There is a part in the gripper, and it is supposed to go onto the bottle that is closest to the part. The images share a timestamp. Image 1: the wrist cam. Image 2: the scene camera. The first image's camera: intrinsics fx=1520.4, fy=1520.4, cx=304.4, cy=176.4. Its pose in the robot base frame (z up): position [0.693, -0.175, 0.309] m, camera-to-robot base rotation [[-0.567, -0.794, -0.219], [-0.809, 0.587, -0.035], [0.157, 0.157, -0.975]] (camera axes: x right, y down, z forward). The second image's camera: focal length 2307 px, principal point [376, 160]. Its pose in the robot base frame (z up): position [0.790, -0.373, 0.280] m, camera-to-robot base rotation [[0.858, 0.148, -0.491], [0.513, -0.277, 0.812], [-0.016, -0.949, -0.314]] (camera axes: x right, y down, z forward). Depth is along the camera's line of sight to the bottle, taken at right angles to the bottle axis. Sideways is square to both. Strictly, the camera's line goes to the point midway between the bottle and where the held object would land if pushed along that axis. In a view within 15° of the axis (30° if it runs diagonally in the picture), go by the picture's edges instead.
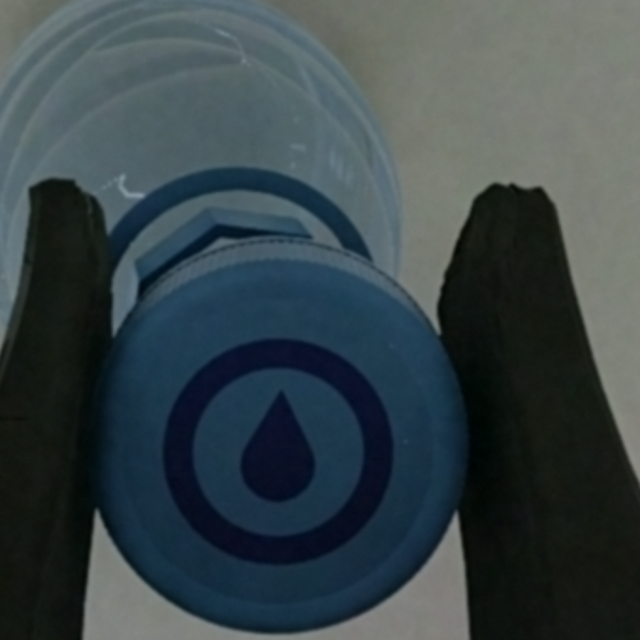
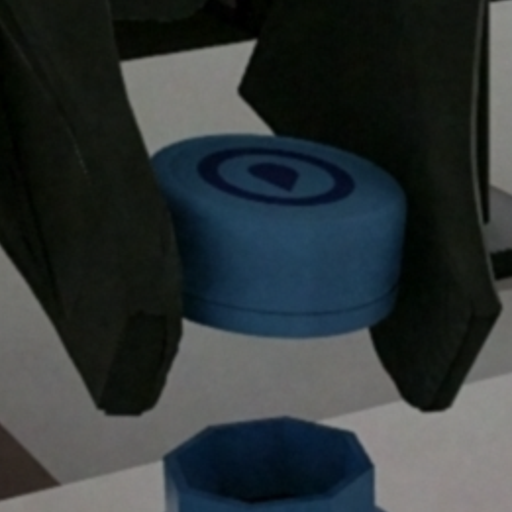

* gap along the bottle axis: 22.7 mm
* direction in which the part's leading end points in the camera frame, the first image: [-0.03, -0.08, 1.00]
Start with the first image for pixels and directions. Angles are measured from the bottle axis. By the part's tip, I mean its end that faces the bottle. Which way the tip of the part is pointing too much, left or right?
It points too much to the right.
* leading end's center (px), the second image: [262, 282]
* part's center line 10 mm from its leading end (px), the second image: [272, 202]
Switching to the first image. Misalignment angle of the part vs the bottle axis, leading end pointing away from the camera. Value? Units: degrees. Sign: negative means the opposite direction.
7
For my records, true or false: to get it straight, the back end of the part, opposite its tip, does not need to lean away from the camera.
False
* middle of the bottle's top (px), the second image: [268, 461]
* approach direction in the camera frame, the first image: [-0.16, -0.16, 0.98]
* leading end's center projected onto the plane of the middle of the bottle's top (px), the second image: [268, 460]
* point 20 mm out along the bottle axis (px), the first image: [272, 400]
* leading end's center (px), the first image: [276, 413]
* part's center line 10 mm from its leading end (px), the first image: [277, 441]
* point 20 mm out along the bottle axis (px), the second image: [263, 305]
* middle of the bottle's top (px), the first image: [246, 341]
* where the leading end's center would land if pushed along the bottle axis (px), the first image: [245, 344]
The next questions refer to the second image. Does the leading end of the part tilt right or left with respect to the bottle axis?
left
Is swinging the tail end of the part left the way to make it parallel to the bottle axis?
yes
